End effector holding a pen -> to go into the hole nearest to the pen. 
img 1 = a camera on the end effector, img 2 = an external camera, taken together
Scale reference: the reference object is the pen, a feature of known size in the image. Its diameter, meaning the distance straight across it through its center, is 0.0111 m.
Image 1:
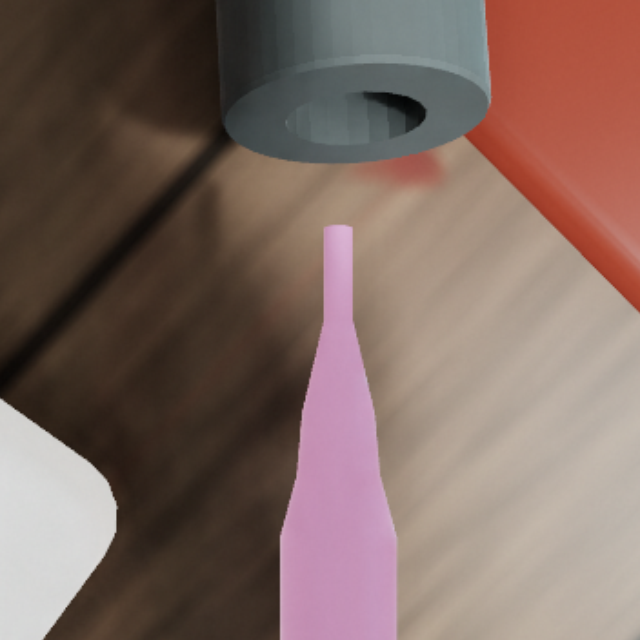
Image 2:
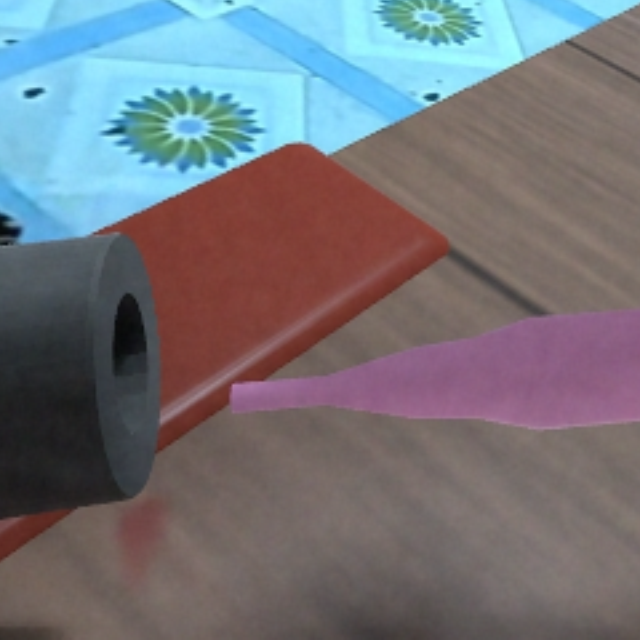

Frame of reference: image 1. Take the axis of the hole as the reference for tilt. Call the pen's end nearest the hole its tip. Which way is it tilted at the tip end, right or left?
right
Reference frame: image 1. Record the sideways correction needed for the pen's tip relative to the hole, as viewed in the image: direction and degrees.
Left, 3°
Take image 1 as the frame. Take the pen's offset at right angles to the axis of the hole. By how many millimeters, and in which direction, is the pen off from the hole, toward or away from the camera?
4.7 mm away from the camera
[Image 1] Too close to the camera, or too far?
Too far.
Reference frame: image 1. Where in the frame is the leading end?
[338, 228]
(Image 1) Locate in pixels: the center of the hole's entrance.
[356, 120]
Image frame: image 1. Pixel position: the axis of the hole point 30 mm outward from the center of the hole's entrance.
[375, 440]
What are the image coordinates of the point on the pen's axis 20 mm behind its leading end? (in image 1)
[338, 433]
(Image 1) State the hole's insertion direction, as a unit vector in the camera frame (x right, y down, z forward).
[-0.06, -1.00, 0.07]
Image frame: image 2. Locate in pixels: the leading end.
[233, 398]
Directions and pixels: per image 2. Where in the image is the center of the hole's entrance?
[131, 361]
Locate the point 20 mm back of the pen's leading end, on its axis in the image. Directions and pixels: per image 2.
[435, 380]
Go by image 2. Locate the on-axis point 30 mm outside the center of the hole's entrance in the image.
[441, 320]
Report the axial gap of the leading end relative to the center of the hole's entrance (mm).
8.9
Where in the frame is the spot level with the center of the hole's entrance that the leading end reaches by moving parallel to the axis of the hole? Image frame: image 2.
[139, 411]
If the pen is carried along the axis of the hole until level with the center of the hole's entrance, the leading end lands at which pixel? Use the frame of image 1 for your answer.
[333, 139]
